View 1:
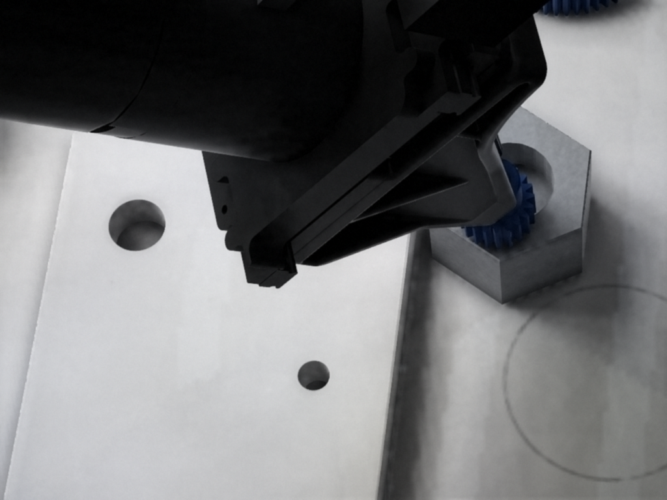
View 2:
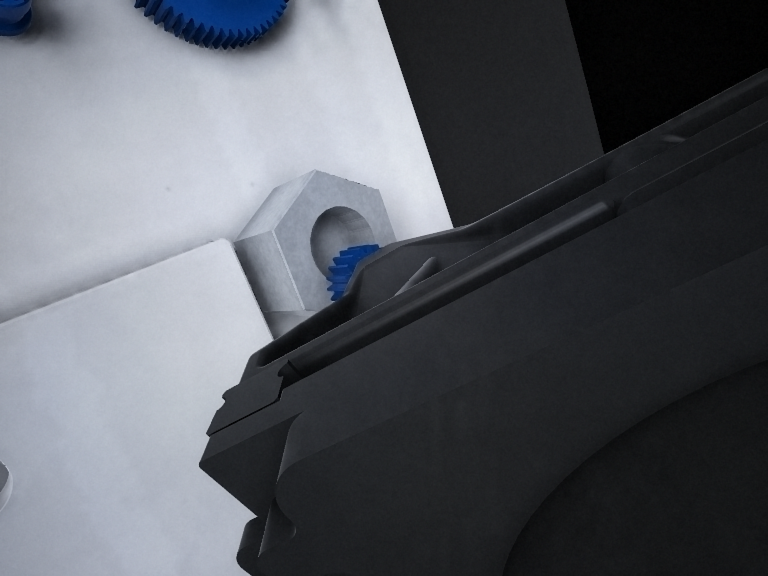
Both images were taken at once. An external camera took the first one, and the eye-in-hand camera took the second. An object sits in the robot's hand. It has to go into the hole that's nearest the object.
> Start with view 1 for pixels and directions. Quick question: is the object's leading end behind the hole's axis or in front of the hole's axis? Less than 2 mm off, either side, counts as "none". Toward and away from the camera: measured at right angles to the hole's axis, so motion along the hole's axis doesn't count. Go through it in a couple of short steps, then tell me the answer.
View 1: leading end at [497, 214], hole at [509, 181]
View 2: leading end at [355, 281], hole at [344, 245]
Let g be the gap along the axis, d the offset away from view 1's camera, and s the offset to the right in view 1
s ≈ -4.1 mm
In view 1 it looks -9.1 mm out along the axis: 0.47 g + 0.88 d = -9.1
In view 2 it looks 1.0 mm out along the axis: 0.58 g - 0.27 d + 0.77 s = 1.0
Solving: g = 1.9 mm, d = -11.3 mm
Answer: In front
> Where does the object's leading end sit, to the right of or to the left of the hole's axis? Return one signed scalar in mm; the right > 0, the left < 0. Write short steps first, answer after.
Leading end at [497, 214], hole at [509, 181]
Gap along the axis ≈ 1.9 mm
Pushed straight in, it lands at [497, 217]
Its miss has a component of 14.2 px to the left
Scale that way ≈ 3.49 px/mm
Offset = 14.2 / 3.49 = 4.1 mm
Answer: -4.1
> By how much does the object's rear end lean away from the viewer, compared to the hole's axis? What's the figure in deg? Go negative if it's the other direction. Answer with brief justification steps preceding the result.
If it were straight, the object would be seen about 27° from end-on
It's seen about 26° from end-on
Its rear end leans 27 - 26 = 1° toward the viewer, so its leading end points away from the viewer
Answer: -1
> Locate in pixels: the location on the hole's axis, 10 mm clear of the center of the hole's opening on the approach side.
[509, 165]
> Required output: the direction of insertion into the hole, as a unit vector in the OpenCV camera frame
[0.08, 0.44, 0.89]
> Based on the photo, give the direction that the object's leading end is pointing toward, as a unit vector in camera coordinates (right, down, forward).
[0.11, 0.42, 0.90]
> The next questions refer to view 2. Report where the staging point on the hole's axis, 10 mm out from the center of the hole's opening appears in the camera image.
[363, 241]
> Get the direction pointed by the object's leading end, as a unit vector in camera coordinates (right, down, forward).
[-0.62, 0.02, 0.79]
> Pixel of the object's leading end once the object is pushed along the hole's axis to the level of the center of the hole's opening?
[352, 281]
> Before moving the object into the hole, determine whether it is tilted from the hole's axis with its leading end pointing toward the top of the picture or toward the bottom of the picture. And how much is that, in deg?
Up, 2°
